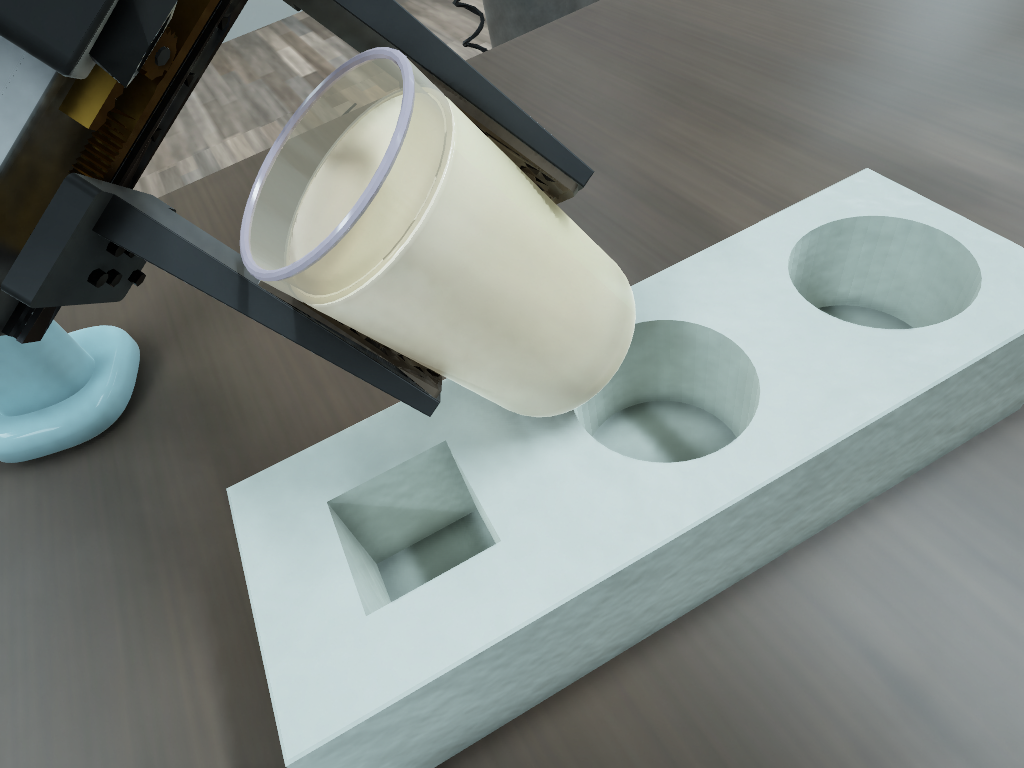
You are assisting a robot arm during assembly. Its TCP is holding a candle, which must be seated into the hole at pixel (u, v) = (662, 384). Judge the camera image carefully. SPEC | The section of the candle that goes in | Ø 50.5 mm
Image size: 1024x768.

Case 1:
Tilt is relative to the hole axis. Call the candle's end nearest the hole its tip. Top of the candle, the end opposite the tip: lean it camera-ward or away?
Away
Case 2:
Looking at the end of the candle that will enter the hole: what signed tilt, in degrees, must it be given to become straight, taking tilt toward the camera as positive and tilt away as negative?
13.2°
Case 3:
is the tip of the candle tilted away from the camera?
yes
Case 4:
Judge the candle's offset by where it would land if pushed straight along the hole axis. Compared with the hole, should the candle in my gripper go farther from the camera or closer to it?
It should go closer to the camera.
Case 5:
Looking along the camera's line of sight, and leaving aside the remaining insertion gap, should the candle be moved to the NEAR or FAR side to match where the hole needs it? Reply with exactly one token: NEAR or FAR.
NEAR
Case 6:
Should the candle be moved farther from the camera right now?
No
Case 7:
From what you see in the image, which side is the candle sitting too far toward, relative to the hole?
The left
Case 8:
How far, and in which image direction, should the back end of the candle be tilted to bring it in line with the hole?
27.0° to the right
